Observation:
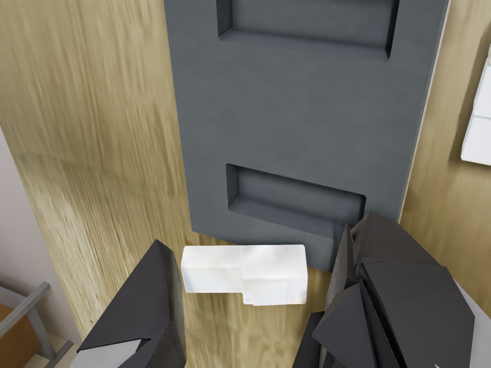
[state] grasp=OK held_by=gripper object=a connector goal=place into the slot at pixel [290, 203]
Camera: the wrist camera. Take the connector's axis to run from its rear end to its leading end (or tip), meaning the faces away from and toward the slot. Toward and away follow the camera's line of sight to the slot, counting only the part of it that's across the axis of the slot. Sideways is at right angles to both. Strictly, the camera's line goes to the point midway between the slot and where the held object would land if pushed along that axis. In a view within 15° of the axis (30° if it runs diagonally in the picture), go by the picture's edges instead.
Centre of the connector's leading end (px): [244, 258]
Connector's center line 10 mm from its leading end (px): [243, 295]
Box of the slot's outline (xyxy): [225, 162, 366, 246]
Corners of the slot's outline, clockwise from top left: [225, 162], [366, 195], [358, 246], [228, 210]
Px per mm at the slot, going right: 4.8
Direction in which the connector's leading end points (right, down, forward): [0.03, -0.62, 0.79]
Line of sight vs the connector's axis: 47 degrees
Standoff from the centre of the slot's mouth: 7.8 mm
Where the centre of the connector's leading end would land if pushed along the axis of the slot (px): [258, 236]
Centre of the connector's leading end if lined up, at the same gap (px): [277, 226]
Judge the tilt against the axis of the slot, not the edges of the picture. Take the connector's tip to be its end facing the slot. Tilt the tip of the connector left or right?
Right
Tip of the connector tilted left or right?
Left
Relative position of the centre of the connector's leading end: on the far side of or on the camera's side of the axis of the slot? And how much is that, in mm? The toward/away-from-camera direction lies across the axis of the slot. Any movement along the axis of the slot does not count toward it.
13.8 mm to the far side
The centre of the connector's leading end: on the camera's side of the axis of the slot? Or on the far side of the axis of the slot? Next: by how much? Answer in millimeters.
13.8 mm to the far side
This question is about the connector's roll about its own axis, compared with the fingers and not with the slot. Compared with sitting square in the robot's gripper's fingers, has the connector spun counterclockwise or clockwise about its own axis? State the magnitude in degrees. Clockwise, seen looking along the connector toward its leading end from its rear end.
1 degree counterclockwise
